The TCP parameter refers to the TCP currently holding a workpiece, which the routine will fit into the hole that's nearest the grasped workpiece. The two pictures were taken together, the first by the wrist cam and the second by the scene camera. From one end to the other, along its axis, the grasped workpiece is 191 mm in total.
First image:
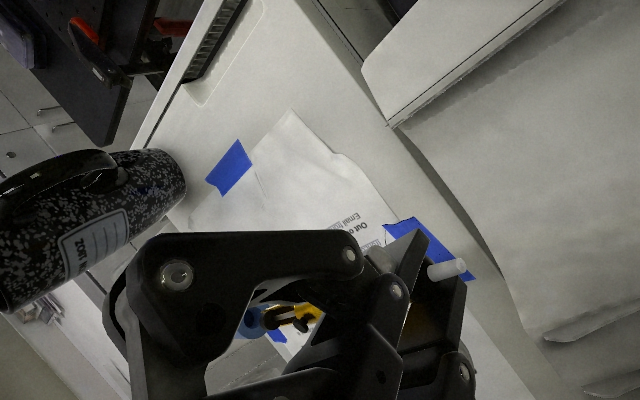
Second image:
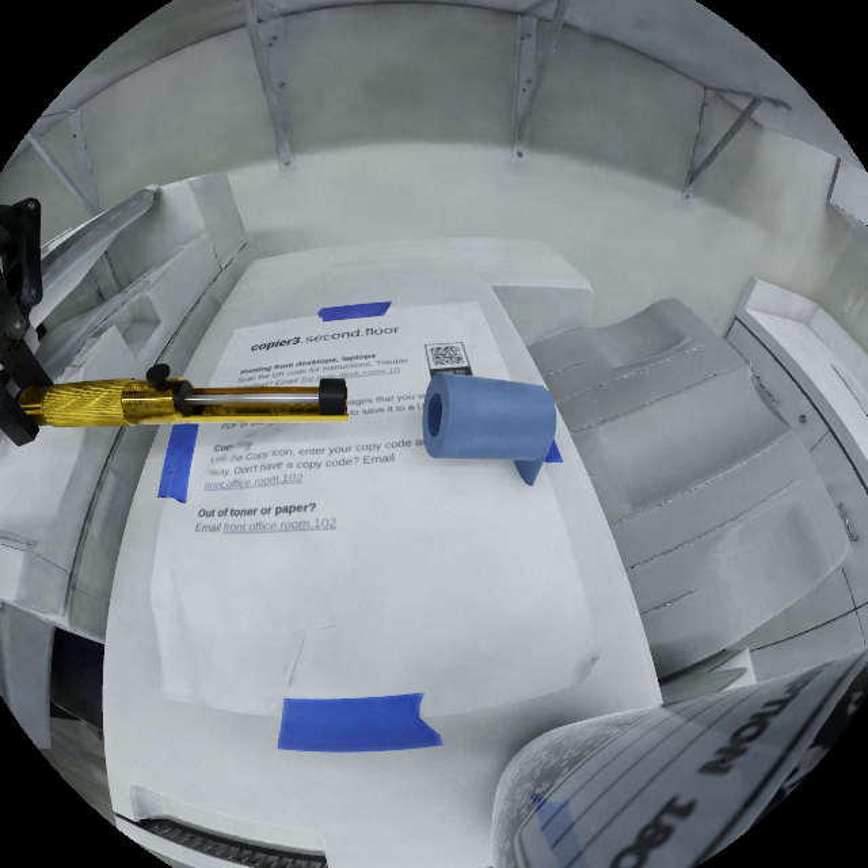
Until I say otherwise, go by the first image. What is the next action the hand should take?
Swing the workpiece's tail end 3° toward the bottom of the picture, pivoting on its leading end. Shift the workpiece 3.6 mm toward the top of the picture. Then guide it straight in.
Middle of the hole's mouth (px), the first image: (253, 317)
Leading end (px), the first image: (268, 319)
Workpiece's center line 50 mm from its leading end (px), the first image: (294, 312)
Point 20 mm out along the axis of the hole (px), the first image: (261, 316)
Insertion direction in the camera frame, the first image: [-0.48, 0.34, 0.81]
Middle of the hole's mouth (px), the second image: (434, 415)
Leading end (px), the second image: (348, 400)
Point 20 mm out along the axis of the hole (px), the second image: (387, 411)
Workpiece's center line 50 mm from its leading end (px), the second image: (226, 400)
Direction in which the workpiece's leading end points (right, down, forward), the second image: [0.96, 0.00, 0.29]
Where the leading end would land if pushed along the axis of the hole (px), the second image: (434, 406)
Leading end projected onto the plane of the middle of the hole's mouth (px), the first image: (254, 321)
